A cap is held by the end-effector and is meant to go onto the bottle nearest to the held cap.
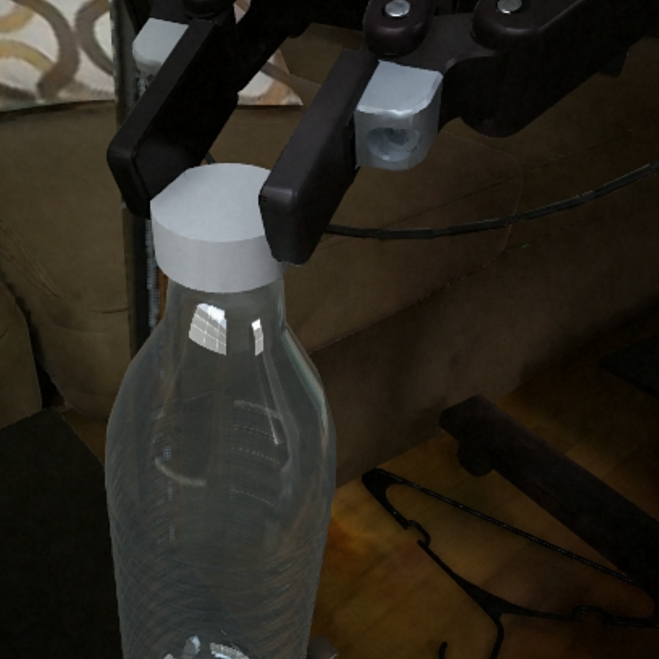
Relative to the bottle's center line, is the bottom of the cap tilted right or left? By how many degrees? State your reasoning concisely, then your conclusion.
Bottom at [225, 249]
10 mm back along its center line: [224, 208]
If it were straight, that would be at [226, 205]
The difference has a component of 2.4 px left
At about 4.95 px/mm, that's 2.4 / 4.95 = 0.5 mm
Its rear end leans asin(0.5 / 10) = 3° that way, so its bottom points right
So: right, 3°

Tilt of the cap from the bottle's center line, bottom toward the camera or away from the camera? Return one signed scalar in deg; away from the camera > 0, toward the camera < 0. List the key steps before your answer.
Bottom at [225, 249]
10 mm back along its center line: [224, 208]
If it were straight, that would be at [226, 205]
The difference has a component of 2.4 px toward the camera
At about 2.15 px/mm, that's 2.4 / 2.15 = 1.1 mm
Its rear end leans asin(1.1 / 10) = 6° that way, so its bottom points away from the camera
So: 6
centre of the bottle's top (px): [226, 277]
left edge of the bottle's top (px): [167, 275]
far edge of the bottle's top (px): [227, 249]
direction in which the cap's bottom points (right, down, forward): [0.05, 0.74, 0.67]
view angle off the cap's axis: 55°
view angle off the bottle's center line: 59°
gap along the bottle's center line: 7.1 mm
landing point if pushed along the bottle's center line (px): [224, 278]
